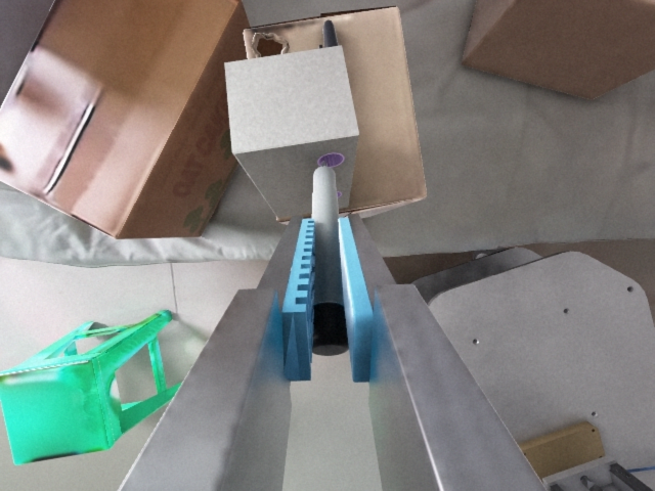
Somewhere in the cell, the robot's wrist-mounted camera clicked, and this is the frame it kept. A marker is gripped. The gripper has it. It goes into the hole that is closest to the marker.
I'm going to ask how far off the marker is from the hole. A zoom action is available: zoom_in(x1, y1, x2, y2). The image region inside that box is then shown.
zoom_in(250, 130, 360, 240)
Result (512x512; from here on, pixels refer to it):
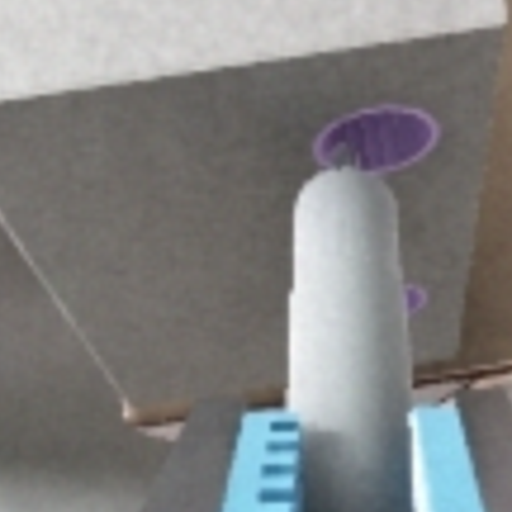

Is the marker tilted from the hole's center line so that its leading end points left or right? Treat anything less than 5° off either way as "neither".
neither

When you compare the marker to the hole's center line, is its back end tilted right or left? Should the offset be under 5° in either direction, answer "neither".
neither

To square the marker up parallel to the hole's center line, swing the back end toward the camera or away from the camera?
Away

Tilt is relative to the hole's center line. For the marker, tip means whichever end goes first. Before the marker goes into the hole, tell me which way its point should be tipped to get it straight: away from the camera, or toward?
Toward

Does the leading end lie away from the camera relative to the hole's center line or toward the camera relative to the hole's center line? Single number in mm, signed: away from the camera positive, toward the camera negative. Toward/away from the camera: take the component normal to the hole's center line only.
0.1

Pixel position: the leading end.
(344, 150)

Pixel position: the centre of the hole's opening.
(376, 142)

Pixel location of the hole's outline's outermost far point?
(379, 169)

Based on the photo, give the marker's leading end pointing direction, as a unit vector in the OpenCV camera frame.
[-0.02, -0.77, 0.64]

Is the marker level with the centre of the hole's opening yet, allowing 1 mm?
Yes

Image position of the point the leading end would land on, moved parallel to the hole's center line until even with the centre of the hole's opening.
(344, 148)
